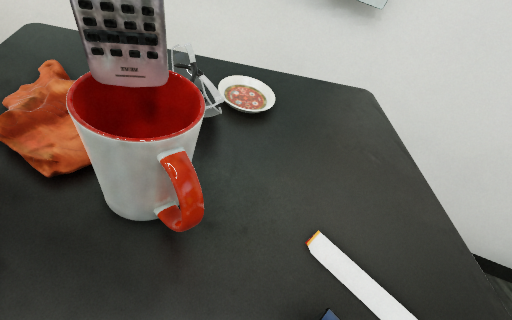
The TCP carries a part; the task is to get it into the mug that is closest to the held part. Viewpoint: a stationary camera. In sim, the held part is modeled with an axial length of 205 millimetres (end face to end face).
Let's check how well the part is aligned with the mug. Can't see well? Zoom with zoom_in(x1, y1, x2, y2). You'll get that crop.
zoom_in(10, 0, 230, 220)
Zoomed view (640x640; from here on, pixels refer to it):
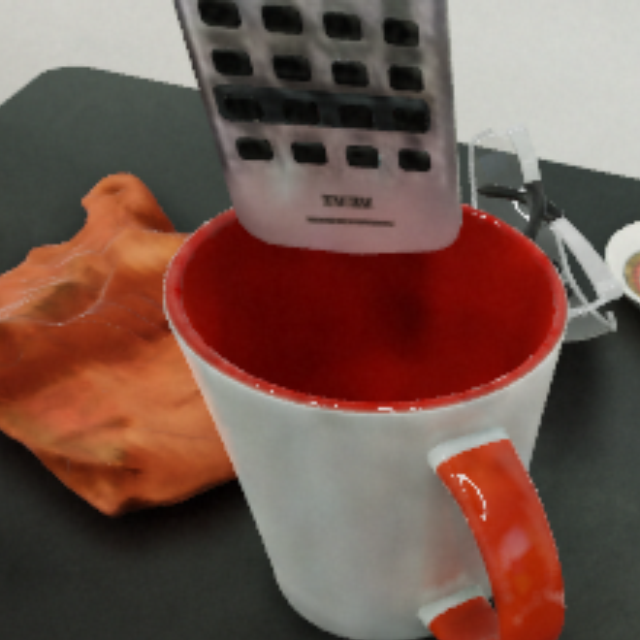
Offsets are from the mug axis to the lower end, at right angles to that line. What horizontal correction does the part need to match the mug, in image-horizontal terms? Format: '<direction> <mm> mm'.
right 4 mm
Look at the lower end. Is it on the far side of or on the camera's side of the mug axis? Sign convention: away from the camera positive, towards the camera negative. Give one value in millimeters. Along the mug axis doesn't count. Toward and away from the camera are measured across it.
9
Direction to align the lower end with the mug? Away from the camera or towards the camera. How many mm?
9 mm towards
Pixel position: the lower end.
(362, 240)
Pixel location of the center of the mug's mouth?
(382, 281)
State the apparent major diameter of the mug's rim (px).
381
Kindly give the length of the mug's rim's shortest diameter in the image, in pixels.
211
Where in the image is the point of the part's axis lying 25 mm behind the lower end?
(344, 141)
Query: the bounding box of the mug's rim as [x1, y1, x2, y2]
[178, 188, 557, 401]
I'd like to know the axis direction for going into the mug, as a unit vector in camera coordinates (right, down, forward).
[-0.25, 0.67, 0.70]
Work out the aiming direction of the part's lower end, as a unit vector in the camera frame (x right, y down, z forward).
[-0.17, 0.66, 0.73]
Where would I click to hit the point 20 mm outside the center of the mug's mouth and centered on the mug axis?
(378, 207)
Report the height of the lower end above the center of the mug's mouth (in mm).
6
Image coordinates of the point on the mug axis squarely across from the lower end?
(381, 261)
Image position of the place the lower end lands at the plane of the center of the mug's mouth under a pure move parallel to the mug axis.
(363, 260)
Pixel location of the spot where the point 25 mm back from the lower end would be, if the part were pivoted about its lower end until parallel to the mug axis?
(354, 142)
